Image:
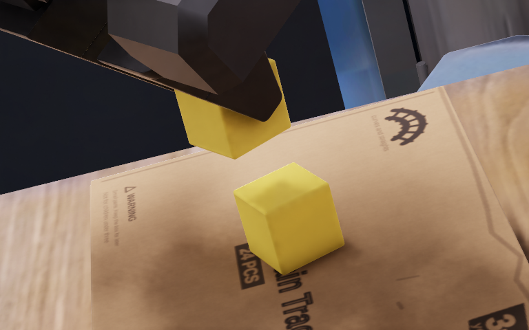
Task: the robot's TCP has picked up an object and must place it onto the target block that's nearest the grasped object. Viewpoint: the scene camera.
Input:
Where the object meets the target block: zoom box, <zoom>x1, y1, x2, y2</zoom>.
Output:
<zoom>130, 40, 380, 290</zoom>
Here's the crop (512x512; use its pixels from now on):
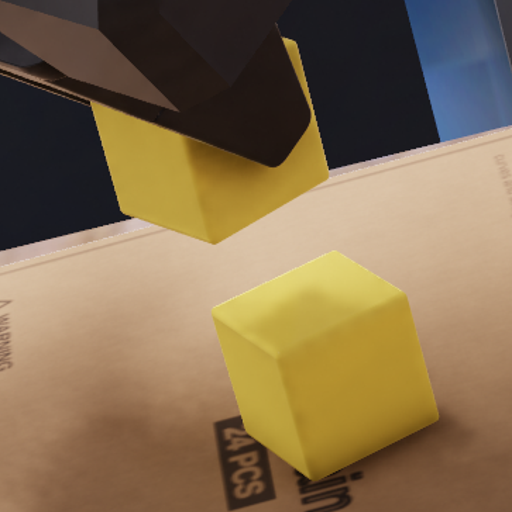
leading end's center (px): [226, 197]
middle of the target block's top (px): [306, 299]
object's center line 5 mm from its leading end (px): [218, 170]
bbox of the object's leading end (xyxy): [119, 149, 333, 248]
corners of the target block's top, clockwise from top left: [206, 307], [335, 246], [408, 291], [276, 355]
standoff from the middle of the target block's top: 24.5 mm
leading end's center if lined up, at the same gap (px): [270, 171]
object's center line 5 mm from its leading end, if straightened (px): [218, 170]
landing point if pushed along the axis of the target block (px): [263, 326]
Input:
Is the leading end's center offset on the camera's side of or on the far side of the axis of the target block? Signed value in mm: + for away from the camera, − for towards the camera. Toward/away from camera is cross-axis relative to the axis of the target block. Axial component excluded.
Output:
-5.0
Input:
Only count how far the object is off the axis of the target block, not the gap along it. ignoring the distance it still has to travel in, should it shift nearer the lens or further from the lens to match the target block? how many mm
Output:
further from the lens, 5.0 mm
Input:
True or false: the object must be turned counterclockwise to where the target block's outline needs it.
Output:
False
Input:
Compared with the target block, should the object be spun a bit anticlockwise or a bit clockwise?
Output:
clockwise
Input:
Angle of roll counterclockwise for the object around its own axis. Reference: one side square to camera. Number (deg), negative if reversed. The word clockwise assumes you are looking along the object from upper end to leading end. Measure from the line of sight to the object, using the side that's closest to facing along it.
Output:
33
